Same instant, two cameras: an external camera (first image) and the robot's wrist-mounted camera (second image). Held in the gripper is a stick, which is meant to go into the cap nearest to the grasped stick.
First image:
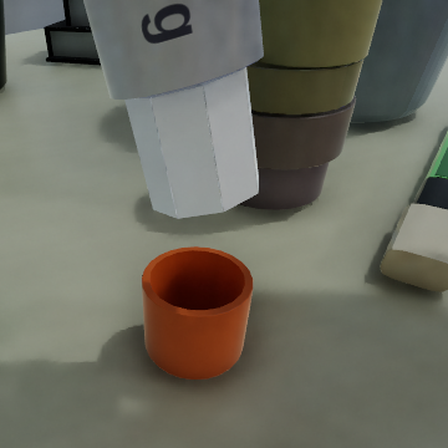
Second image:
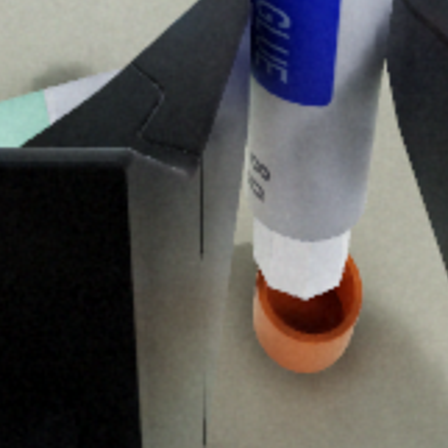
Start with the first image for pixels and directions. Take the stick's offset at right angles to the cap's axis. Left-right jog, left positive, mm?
0.6 mm
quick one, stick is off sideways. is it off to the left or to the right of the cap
to the right
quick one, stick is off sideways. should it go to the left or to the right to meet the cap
to the left
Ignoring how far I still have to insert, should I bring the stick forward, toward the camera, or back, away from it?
I should bring it back.
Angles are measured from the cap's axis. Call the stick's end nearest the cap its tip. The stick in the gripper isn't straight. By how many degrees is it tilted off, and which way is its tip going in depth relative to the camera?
6°, tip toward the camera
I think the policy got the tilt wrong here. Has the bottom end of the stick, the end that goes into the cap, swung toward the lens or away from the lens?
toward
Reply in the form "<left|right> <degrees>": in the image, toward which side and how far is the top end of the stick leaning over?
left 13
